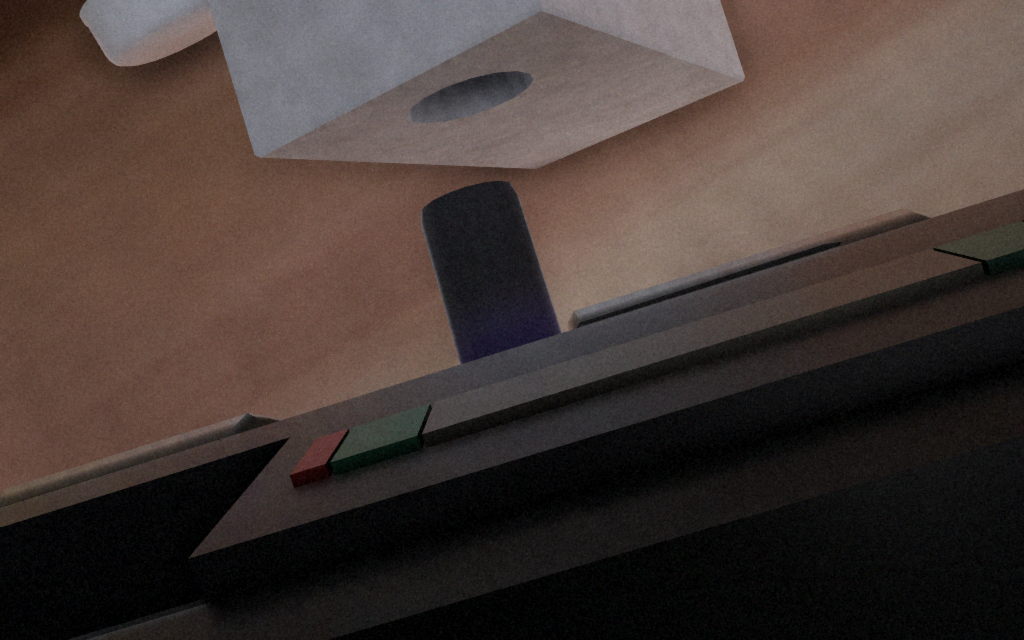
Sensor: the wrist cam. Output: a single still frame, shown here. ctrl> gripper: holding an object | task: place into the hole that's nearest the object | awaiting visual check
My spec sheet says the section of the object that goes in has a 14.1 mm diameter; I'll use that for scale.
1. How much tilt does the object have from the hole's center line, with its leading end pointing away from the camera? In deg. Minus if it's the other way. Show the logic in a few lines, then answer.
Leading end at (466, 199)
10 mm back along its center line: (488, 268)
If it were straight, that would be at (488, 269)
The difference has a component of 0.6 px toward the camera
At about 0.73 px/mm, that's 0.6 / 0.73 = 0.8 mm
Its rear end leans asin(0.8 / 10) = 5° that way, so its leading end points away from the camera
Answer: 5
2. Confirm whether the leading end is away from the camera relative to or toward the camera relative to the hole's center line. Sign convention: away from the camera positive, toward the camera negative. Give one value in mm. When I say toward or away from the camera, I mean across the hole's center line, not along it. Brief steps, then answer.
Leading end at (466, 199), hole at (470, 98)
Gap along the axis ≈ 13.3 mm
Pushed straight in, it lands at (438, 108)
Its miss has a component of 0.3 px toward the camera
Scale that way ≈ 1.96 px/mm
Offset = 0.3 / 1.96 = 0.2 mm
Answer: -0.2
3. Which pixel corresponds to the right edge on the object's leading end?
(514, 184)
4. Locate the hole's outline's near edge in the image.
(465, 79)
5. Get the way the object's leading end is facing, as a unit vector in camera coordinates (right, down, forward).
[-0.30, -0.95, 0.12]
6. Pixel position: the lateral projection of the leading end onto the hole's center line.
(499, 189)
